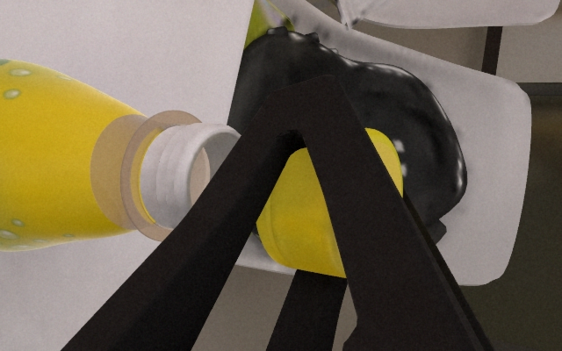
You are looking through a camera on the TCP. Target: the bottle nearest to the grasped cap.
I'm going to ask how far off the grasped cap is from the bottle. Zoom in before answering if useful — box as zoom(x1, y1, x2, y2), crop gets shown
zoom(120, 90, 340, 310)
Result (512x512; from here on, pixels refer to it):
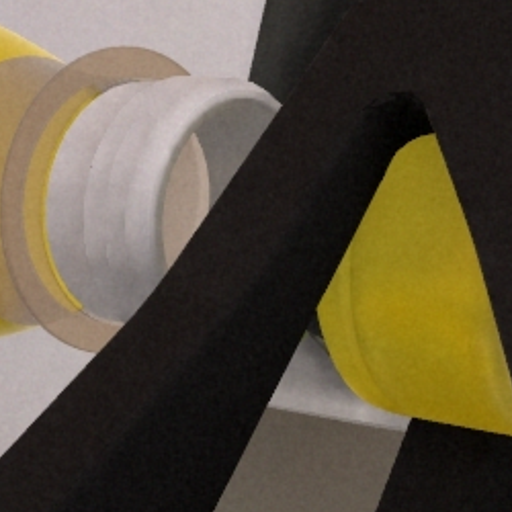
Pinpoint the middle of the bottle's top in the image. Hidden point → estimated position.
(240, 215)
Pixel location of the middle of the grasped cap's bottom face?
(416, 241)
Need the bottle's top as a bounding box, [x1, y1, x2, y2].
[146, 85, 319, 344]
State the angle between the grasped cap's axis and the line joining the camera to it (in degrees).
56°
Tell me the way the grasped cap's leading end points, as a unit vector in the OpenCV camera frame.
[-0.80, -0.11, 0.59]
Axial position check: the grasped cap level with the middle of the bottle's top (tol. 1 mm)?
No
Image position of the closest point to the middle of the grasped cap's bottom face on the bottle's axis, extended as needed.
(402, 235)
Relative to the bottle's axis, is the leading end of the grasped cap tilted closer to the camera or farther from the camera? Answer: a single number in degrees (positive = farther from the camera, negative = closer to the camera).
1
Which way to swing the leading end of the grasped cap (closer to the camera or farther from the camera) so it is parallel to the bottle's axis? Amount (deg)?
Closer, 1°
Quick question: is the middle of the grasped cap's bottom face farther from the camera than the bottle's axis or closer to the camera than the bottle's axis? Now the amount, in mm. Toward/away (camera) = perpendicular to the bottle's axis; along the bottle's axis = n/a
Farther, 3 mm
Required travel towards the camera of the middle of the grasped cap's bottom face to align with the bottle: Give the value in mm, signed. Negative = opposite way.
3
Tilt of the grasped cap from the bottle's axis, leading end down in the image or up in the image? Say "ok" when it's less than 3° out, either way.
ok
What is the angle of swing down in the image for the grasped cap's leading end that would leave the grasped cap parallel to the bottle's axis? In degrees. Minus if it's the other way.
1
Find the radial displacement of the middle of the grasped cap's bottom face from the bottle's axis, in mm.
3 mm
